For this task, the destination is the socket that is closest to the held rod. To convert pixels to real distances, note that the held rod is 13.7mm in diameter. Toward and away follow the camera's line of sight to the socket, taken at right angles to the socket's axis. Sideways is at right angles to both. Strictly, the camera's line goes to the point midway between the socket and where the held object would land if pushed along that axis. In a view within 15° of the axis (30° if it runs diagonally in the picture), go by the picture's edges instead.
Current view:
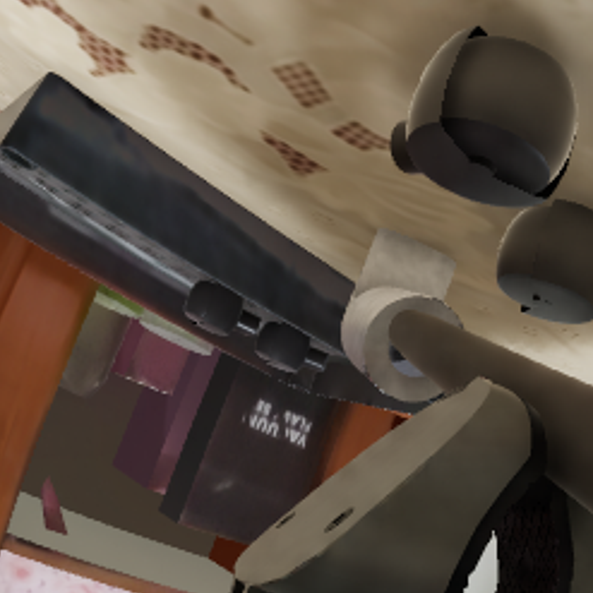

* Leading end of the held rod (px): [409, 331]
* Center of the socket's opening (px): [416, 349]
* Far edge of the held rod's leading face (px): [428, 341]
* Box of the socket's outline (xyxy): [388, 321, 442, 376]
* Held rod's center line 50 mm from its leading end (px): [452, 358]
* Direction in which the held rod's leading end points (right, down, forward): [-0.24, 0.03, 0.97]
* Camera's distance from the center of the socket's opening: 21.7 cm
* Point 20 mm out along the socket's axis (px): [434, 359]
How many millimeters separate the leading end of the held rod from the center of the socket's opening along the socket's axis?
Unclear at this size: roughly 0 to 13 mm. A closer look would settle it.
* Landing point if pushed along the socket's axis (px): [404, 328]
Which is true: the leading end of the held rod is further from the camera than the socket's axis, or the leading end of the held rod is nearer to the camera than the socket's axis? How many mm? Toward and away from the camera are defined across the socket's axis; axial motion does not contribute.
Nearer, 6.0 mm
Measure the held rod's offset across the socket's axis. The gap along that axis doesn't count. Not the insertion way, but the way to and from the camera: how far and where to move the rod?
6.0 mm farther from the camera
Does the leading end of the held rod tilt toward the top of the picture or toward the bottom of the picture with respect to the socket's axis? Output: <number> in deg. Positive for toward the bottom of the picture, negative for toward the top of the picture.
-1.6
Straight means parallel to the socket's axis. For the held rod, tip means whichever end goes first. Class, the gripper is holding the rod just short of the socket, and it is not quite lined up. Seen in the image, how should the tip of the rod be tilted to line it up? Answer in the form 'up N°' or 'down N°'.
down 1.6°
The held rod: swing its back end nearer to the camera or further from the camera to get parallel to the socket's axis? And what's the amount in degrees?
Further, 2.6 degrees
